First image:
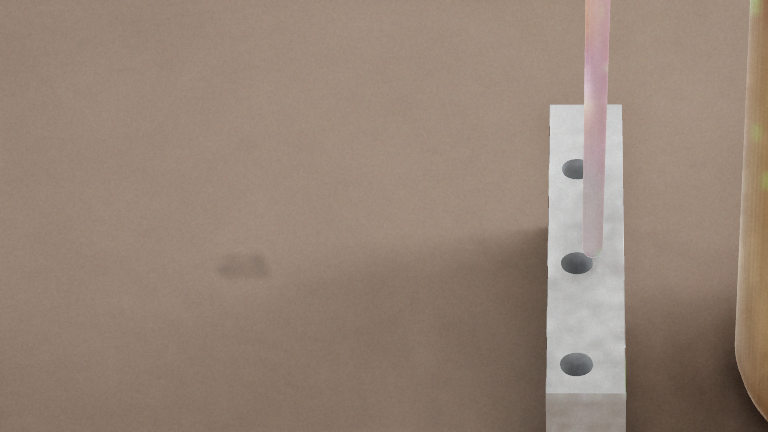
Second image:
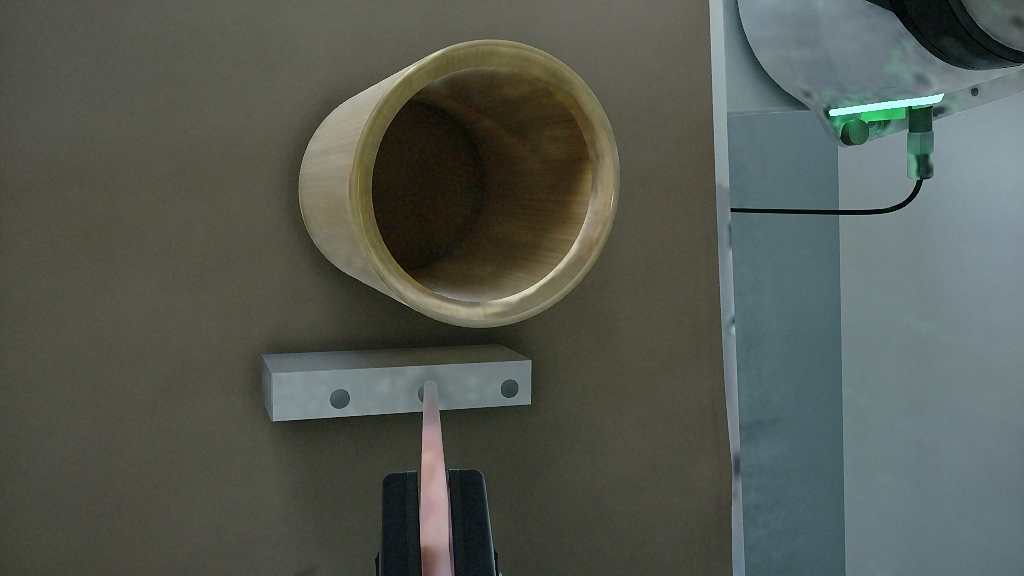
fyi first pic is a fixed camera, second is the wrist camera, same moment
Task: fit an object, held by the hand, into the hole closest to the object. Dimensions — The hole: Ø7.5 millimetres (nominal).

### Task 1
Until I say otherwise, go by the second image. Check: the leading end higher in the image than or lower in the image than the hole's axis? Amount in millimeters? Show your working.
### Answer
Leading end at (430, 385), hole at (427, 393)
Gap along the axis ≈ 2.9 mm
Pushed straight in, it lands at (428, 384)
Its miss has a component of 9.2 px toward the top of the picture
Scale that way ≈ 2.58 px/mm
Offset = 9.2 / 2.58 = 3.6 mm
Answer: higher, 3.6 mm
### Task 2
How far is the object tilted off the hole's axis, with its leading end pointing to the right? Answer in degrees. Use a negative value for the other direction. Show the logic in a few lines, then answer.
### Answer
Leading end at (430, 385)
50 mm back along its center line: (431, 413)
If it were straight, that would be at (467, 414)
The difference has a component of 35.5 px to the left
At about 2.94 px/mm, that's 35.5 / 2.94 = 12.1 mm
Its back end leans asin(12.1 / 50) = 14° that way, so its leading end points to the right
Answer: +14
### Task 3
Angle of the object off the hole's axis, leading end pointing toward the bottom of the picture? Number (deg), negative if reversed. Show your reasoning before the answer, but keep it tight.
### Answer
Leading end at (430, 385)
50 mm back along its center line: (431, 413)
If it were straight, that would be at (467, 414)
The difference has a component of 3.0 px toward the top of the picture
At about 2.98 px/mm, that's 3.0 / 2.98 = 1.0 mm
Its back end leans asin(1.0 / 50) = 1° that way, so its leading end points toward the bottom of the picture
Answer: +1
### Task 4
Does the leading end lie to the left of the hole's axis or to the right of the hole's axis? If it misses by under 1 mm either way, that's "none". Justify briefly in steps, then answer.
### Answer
Leading end at (430, 385), hole at (427, 393)
Gap along the axis ≈ 2.9 mm
Pushed straight in, it lands at (428, 384)
Its miss has a component of 1.1 px to the right
Scale that way ≈ 2.56 px/mm
Offset = 1.1 / 2.56 = 0.4 mm
Answer: none
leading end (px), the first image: (592, 255)
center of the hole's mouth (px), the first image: (576, 263)
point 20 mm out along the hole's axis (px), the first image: (576, 200)
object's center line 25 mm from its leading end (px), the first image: (594, 160)
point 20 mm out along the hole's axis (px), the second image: (440, 404)
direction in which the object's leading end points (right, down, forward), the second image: [-0.09, -0.08, 0.99]
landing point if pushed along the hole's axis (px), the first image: (592, 264)
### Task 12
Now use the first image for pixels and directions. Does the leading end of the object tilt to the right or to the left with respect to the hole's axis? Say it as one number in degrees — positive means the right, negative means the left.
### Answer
-1
